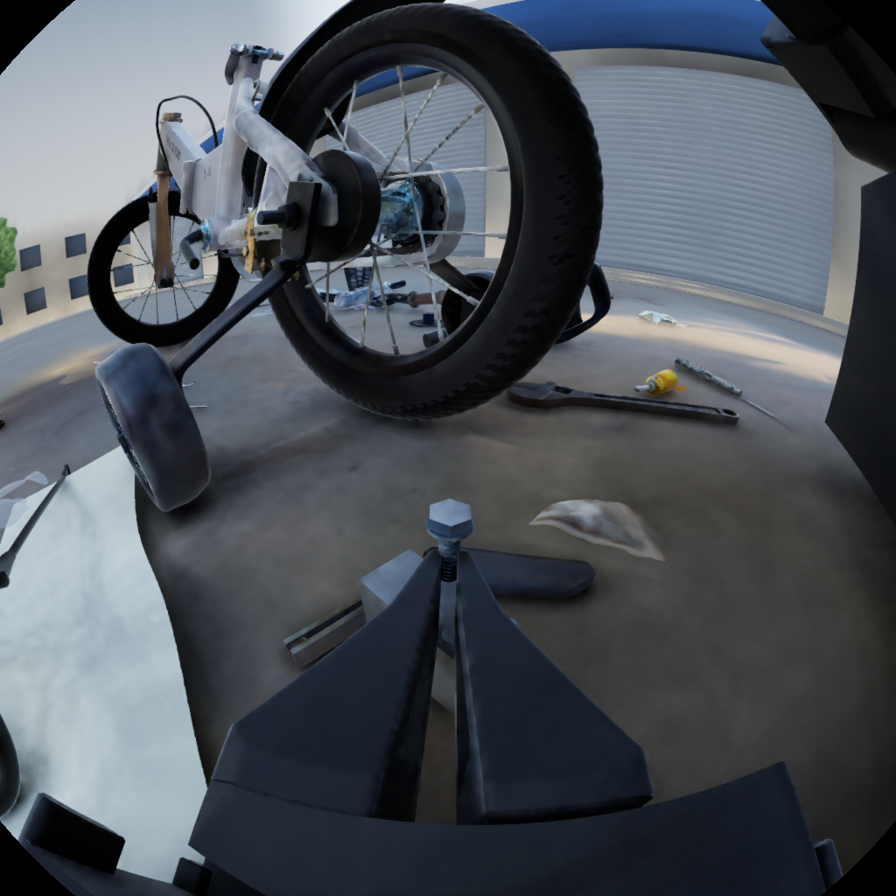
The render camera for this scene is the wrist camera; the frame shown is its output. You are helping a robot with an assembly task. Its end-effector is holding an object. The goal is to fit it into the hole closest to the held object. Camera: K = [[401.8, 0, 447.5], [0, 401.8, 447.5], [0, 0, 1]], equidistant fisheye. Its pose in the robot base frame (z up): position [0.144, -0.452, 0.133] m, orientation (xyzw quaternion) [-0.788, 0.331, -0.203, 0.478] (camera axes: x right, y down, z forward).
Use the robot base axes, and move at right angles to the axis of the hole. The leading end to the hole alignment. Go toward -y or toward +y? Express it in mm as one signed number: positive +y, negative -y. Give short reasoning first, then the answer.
Move to the right ≈ 1.6 mm, along [0.69, -0.73, 0.00]
Move further from the camera ≈ -8.1 mm, along [0.73, 0.69, 0.00]
y: 1.6 × -0.73 + -8.1 × 0.69 = -6.8 mm
Answer: -6.8
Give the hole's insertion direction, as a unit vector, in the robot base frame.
[0.00, 0.00, -1.00]
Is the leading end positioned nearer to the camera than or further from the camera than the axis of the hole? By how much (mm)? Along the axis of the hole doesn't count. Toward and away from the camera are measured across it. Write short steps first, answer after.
Leading end at (448, 574), hole at (453, 633)
Gap along the axis ≈ 16.6 mm
Pushed straight in, it lands at (448, 612)
Its miss has a component of 21.2 px further from the camera
Scale that way ≈ 2.61 px/mm
Offset = 21.2 / 2.61 = 8.1 mm
Answer: further, 8.1 mm
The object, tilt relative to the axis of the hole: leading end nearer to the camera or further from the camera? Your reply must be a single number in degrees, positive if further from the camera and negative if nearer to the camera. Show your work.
Leading end at (448, 574)
20 mm back along its center line: (450, 517)
If it were straight, that would be at (449, 517)
The difference has a component of 0.6 px further from the camera
At about 2.46 px/mm, that's 0.6 / 2.46 = 0.2 mm
Its upper end leans asin(0.2 / 20) = 1° that way, so its leading end points nearer to the camera
Answer: -1
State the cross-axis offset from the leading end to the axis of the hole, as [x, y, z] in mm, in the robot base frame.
[-4.8, -6.7, 0.0]
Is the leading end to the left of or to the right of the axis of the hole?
left
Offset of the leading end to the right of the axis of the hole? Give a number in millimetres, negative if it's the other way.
-1.6
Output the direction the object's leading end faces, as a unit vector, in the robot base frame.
[-0.02, 0.00, -1.00]
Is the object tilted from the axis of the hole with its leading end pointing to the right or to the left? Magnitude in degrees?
left, 1 deg
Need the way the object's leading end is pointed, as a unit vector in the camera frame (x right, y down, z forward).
[-0.02, 0.89, 0.45]
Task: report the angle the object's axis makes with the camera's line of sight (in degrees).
45 deg
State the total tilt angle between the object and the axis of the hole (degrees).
1 deg
